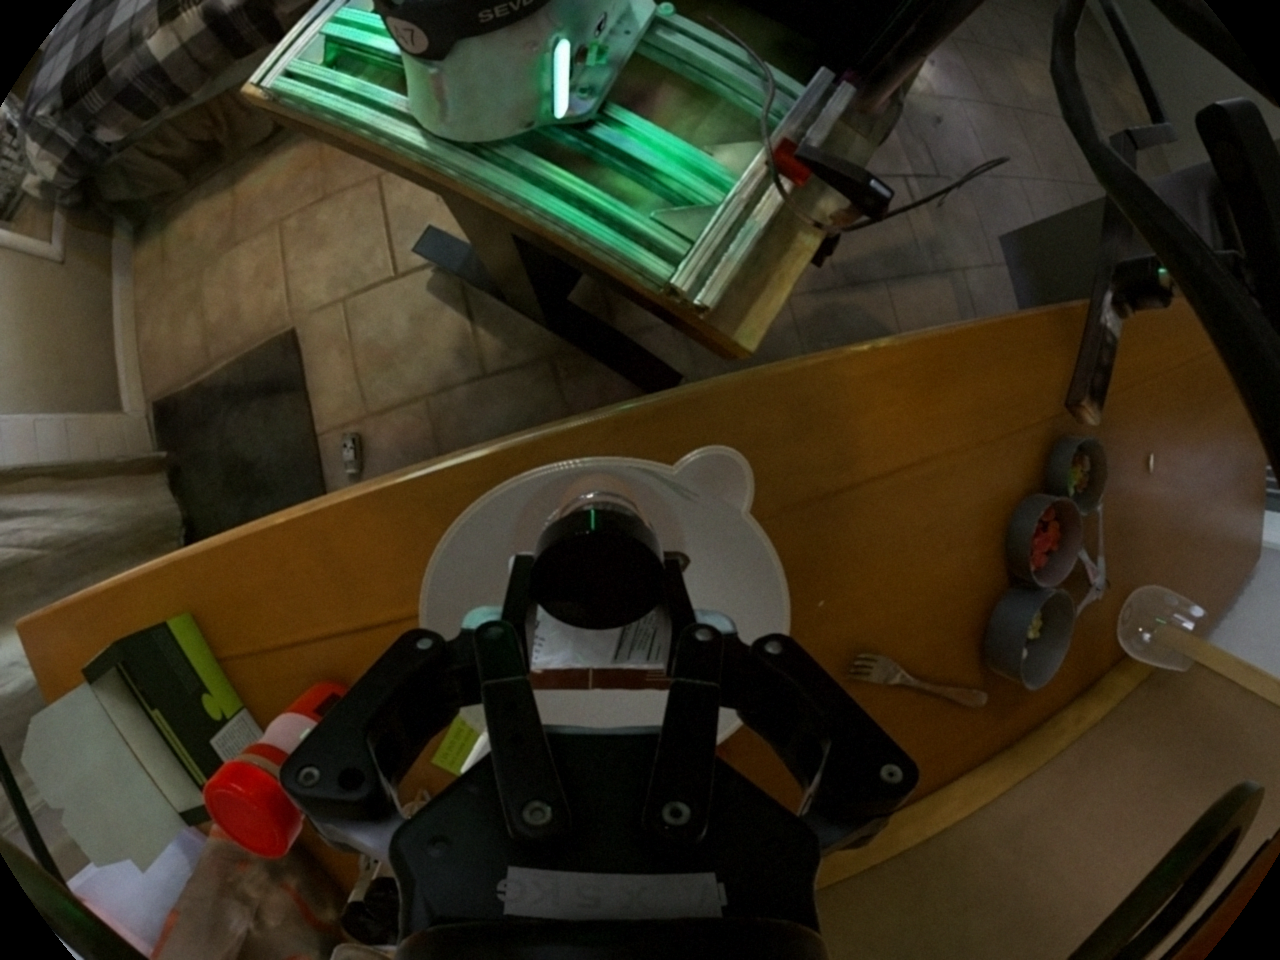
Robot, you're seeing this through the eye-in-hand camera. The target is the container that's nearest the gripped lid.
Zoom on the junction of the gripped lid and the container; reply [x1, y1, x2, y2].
[480, 430, 710, 660]
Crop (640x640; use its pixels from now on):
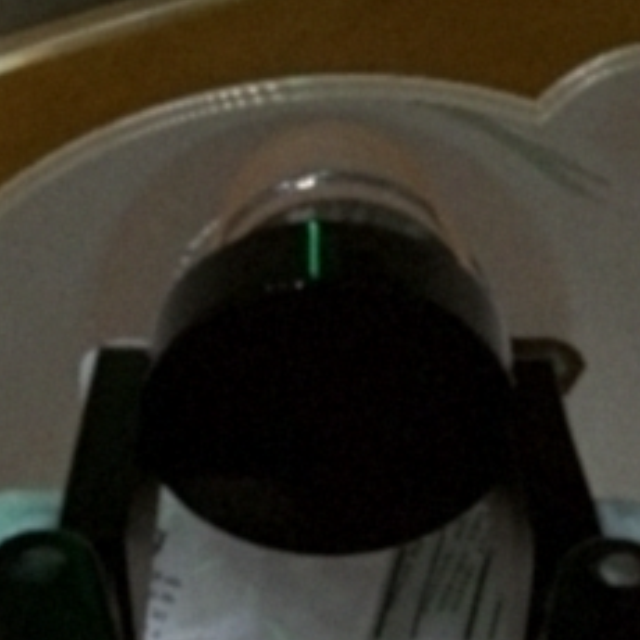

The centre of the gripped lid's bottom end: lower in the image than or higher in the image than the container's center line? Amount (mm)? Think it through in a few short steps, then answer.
Leading end at (328, 366), container at (337, 313)
Gap along the axis ≈ 38.6 mm
Pushed straight on, it lands at (324, 297)
Its miss has a component of 16.9 px toward the top of the picture
Scale that way ≈ 6.48 px/mm
Offset = 16.9 / 6.48 = 2.6 mm
Final answer: 2.6 mm higher

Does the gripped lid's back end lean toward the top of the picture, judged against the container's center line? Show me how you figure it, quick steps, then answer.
Leading end at (328, 366)
10 mm back along its center line: (328, 421)
If it were straight, that would be at (329, 389)
The difference has a component of 34.6 px toward the bottom of the picture
At about 8.12 px/mm, that's 34.6 / 8.12 = 4.3 mm
Its back end leans asin(4.3 / 10) = 25° that way, so its leading end points toward the top of the picture
Final answer: No

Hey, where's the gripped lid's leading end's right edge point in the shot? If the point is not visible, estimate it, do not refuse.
(508, 364)

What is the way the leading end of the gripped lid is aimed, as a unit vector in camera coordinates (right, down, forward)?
[-0.07, -0.53, 0.85]
